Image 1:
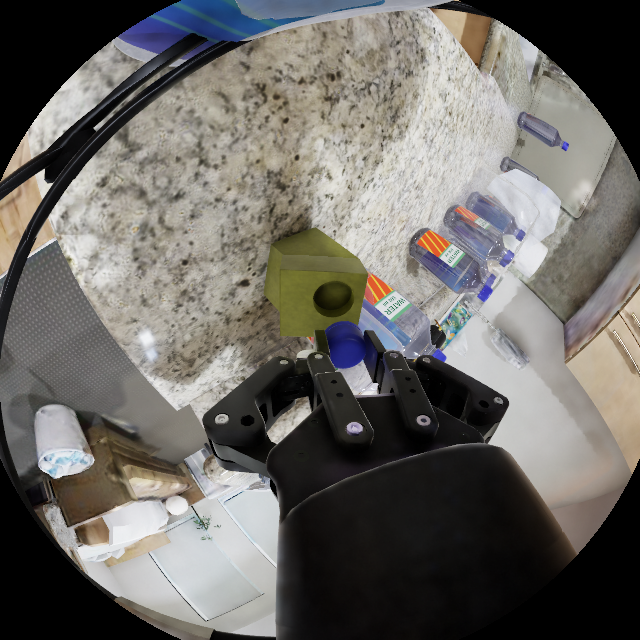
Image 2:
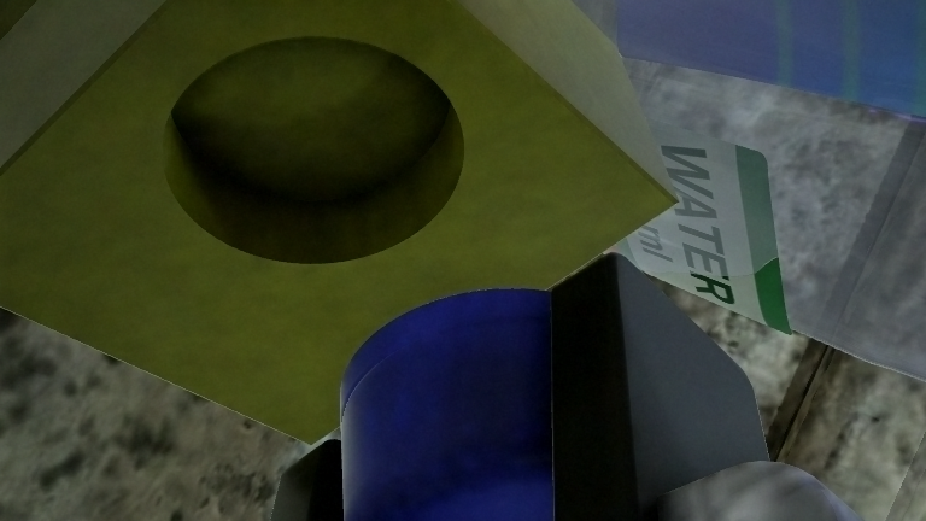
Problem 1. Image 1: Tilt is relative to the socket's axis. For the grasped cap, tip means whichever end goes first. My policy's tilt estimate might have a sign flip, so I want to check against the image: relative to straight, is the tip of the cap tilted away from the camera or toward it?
The tip is tilted away from the camera.

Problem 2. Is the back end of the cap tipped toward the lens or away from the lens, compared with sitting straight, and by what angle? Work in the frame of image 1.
Toward the lens, 3.5°

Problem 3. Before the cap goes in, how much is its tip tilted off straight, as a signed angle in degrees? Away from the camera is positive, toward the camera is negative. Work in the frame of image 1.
+3.5°

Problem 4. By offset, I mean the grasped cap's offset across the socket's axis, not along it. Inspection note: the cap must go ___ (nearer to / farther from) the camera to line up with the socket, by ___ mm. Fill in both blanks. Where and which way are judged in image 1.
Nearer to, 18 mm

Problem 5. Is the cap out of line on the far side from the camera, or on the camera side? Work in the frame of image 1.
On the far side from the camera, 18 mm.
